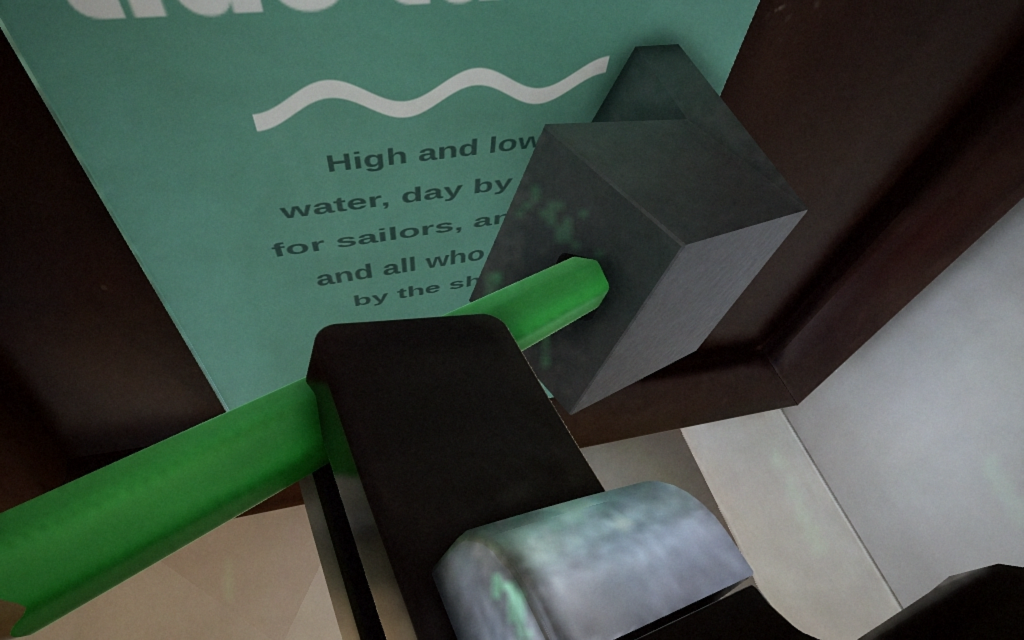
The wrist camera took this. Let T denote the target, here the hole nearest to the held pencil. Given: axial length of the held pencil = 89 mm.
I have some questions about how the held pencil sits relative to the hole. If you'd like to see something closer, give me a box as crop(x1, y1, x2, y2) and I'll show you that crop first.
crop(460, 170, 730, 440)
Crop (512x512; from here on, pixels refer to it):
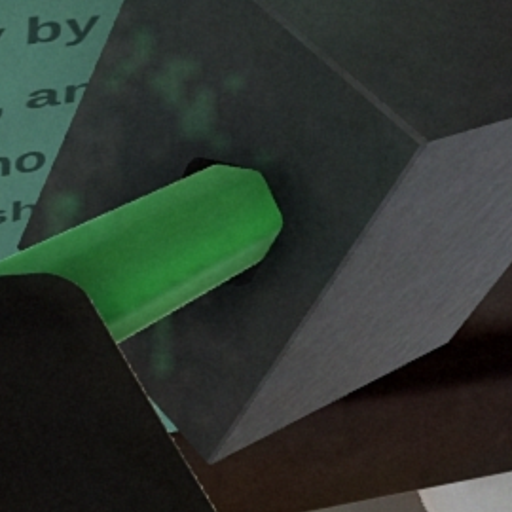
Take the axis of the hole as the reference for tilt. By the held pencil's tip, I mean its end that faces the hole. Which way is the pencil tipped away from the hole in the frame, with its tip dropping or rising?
rising
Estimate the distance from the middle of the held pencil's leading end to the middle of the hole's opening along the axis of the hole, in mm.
5.5 mm
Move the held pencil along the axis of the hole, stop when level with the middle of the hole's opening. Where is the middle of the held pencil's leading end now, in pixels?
x=278, y=200
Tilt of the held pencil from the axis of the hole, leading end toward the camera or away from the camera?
away
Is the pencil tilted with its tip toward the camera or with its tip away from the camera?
It's tilted 4° with its tip away from the camera.
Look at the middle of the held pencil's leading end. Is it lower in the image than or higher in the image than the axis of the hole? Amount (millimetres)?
higher, 0.3 mm
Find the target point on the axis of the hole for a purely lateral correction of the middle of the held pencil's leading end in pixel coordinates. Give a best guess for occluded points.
x=179, y=234
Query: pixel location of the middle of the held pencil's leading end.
x=238, y=212
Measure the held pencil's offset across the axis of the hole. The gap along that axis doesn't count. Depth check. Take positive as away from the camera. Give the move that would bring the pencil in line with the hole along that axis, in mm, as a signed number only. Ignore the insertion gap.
+7.3
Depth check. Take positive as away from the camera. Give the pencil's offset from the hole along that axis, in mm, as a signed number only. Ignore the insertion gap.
-7.3
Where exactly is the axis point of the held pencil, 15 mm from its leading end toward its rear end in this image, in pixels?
x=129, y=268
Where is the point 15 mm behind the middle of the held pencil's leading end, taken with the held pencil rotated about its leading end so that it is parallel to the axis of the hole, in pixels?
x=112, y=250
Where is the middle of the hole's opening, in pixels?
x=219, y=222
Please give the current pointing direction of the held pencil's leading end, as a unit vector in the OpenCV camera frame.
[0.62, -0.32, 0.71]
